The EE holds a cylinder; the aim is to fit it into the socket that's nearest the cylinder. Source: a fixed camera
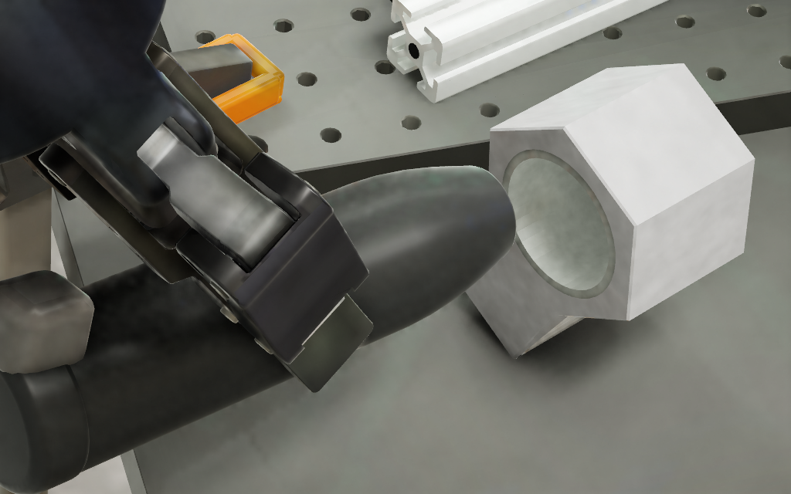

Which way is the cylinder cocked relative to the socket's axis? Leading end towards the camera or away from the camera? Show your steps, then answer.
If it were straight, the cylinder would be seen about 57° from end-on
It's seen about 54° from end-on
Its back end leans 57 - 54 = 3° towards the camera, so its leading end points away from the camera
Answer: Away
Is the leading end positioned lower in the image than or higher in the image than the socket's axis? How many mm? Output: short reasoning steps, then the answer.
Leading end at x=487, y=210, socket at x=557, y=224
Gap along the axis ≈ 23.4 mm
Pushed straight in, it lands at x=552, y=175
Its miss has a component of 45.9 px up in the image
Scale that way ≈ 3.77 px/mm
Offset = 45.9 / 3.77 = 12.2 mm
Answer: Higher, 12.2 mm
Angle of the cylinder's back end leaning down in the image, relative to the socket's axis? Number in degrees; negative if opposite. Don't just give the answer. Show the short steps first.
Leading end at x=487, y=210
50 mm back along its center line: x=336, y=272
If it were straight, that would be at x=338, y=290
The difference has a component of 16.3 px up in the image
At about 4.03 px/mm, that's 16.3 / 4.03 = 4.0 mm
Its back end leans asin(4.0 / 50) = 5° that way, so its leading end points down in the image
Answer: -5
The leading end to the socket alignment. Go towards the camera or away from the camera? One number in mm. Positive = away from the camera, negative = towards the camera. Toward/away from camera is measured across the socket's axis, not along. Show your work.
Leading end at x=487, y=210, socket at x=557, y=224
Gap along the axis ≈ 23.4 mm
Pushed straight in, it lands at x=552, y=175
Its miss has a component of 19.4 px towards the camera
Scale that way ≈ 2.14 px/mm
Offset = 19.4 / 2.14 = 9.1 mm
Answer: 9.1
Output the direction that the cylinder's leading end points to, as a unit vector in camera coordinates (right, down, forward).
[0.76, -0.32, 0.56]
